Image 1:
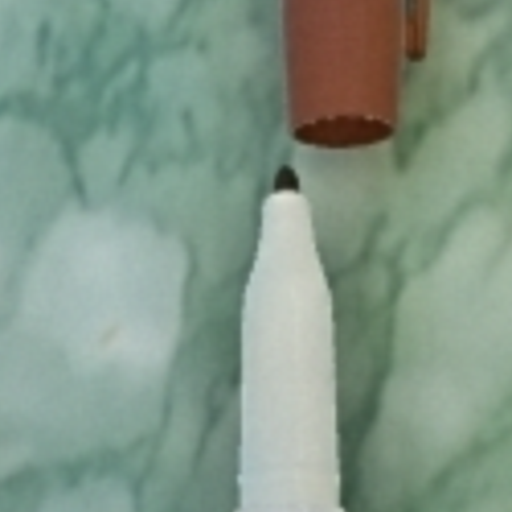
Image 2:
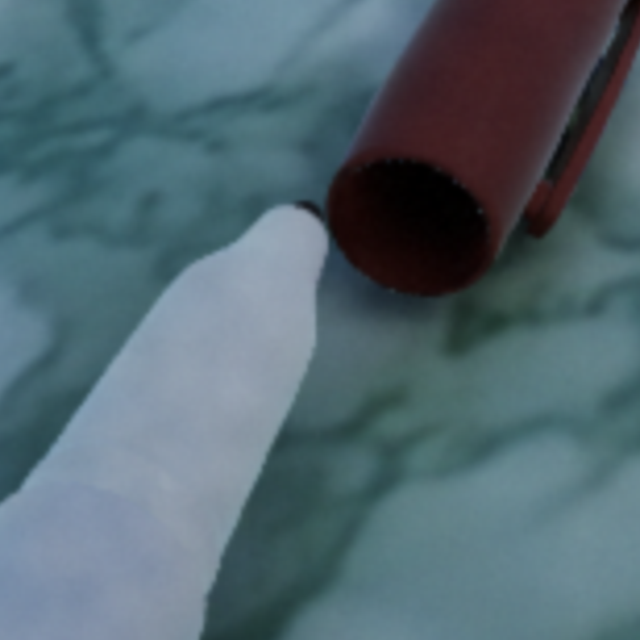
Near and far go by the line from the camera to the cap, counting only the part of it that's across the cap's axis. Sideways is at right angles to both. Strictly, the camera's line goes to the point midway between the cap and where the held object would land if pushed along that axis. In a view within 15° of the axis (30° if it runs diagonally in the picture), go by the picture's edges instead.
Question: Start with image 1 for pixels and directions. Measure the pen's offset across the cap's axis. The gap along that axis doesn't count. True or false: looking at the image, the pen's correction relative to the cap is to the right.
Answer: True
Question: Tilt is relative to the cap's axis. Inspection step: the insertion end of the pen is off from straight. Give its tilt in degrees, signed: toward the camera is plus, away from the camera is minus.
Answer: -10°
